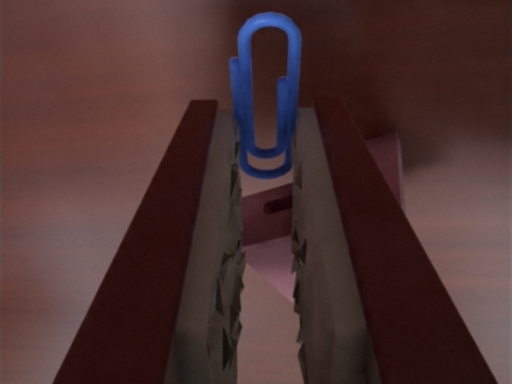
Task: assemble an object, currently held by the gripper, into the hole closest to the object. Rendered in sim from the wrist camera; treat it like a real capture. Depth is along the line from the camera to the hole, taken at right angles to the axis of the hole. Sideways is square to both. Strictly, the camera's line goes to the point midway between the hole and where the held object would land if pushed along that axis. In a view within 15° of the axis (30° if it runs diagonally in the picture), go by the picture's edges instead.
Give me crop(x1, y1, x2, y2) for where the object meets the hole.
crop(30, 0, 340, 310)
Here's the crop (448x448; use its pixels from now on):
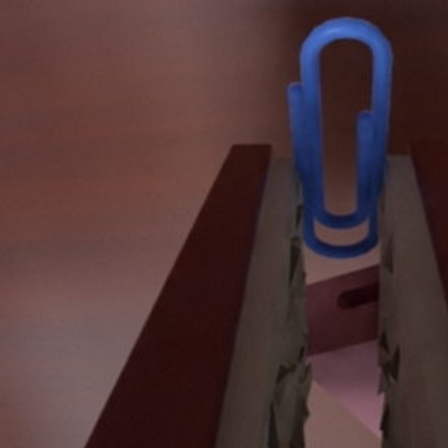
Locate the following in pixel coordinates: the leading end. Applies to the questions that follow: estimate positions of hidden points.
(341, 256)
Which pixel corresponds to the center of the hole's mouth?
(373, 292)
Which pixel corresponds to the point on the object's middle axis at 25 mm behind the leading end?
(338, 56)
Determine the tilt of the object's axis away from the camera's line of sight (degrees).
35°
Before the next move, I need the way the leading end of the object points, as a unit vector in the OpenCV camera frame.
[0.03, 0.56, 0.83]
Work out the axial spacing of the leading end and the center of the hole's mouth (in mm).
7.0 mm
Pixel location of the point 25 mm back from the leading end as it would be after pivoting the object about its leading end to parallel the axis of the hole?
(192, 79)
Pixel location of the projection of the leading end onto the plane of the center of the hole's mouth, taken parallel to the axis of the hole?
(371, 291)
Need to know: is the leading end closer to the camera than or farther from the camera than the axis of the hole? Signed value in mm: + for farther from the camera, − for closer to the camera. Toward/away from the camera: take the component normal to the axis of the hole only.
0.2
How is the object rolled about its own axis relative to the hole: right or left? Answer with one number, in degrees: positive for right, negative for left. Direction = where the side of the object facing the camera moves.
0
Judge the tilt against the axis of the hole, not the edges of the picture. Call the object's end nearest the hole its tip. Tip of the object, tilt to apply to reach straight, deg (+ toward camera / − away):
16°
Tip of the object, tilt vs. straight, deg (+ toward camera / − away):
-16°
